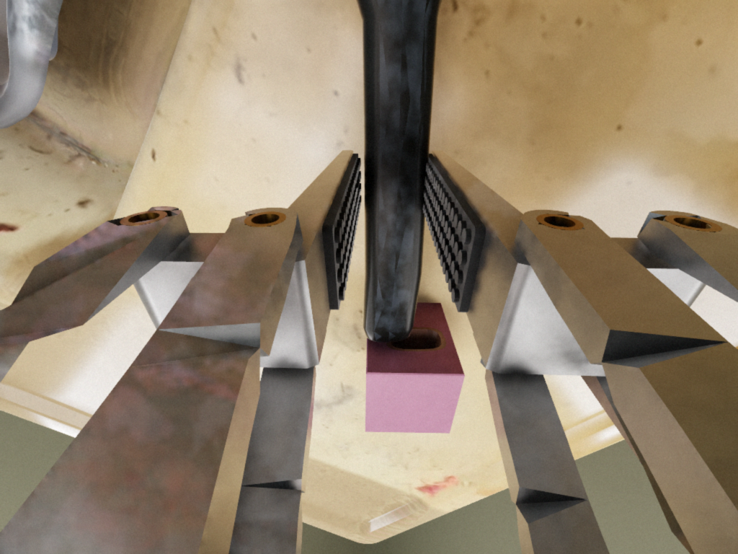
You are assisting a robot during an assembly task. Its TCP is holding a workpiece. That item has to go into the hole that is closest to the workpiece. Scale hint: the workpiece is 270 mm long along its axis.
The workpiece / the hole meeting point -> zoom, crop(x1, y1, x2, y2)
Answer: crop(280, 120, 550, 390)
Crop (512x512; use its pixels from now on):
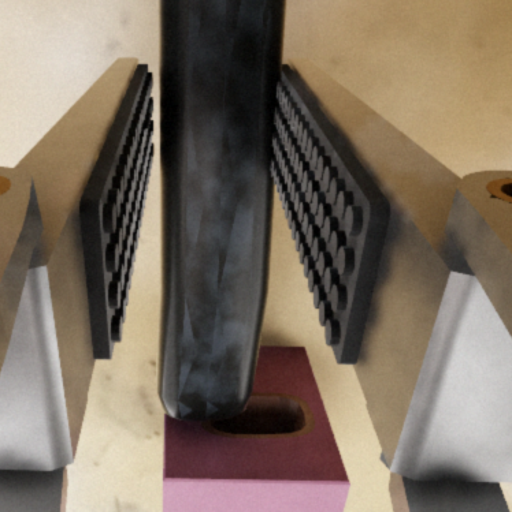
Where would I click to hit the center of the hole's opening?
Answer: (256, 414)
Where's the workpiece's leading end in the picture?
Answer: (202, 411)
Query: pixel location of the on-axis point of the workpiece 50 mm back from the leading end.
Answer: (208, 248)
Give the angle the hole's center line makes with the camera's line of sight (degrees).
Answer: 47.8°
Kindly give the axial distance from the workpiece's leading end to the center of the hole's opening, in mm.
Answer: 1.6 mm
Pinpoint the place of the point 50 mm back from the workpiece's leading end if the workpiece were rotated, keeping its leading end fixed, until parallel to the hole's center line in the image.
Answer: (212, 249)
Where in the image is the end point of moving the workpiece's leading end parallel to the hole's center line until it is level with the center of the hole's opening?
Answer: (202, 415)
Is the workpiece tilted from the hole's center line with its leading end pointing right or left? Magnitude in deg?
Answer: right, 1.1°
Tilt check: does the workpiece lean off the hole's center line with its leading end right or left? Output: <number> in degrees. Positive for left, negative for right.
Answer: -1.1
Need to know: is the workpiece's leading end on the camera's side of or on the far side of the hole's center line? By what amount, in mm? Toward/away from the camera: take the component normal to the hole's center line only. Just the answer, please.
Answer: camera's side, 3.1 mm
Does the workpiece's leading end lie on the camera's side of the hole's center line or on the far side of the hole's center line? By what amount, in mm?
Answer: camera's side, 3.1 mm
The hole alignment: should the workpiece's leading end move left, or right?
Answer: right
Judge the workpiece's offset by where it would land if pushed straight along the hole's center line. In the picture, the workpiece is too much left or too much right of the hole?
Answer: Too much left
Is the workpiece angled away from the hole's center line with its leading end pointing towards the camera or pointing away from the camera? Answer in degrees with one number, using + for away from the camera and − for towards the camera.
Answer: -0.7
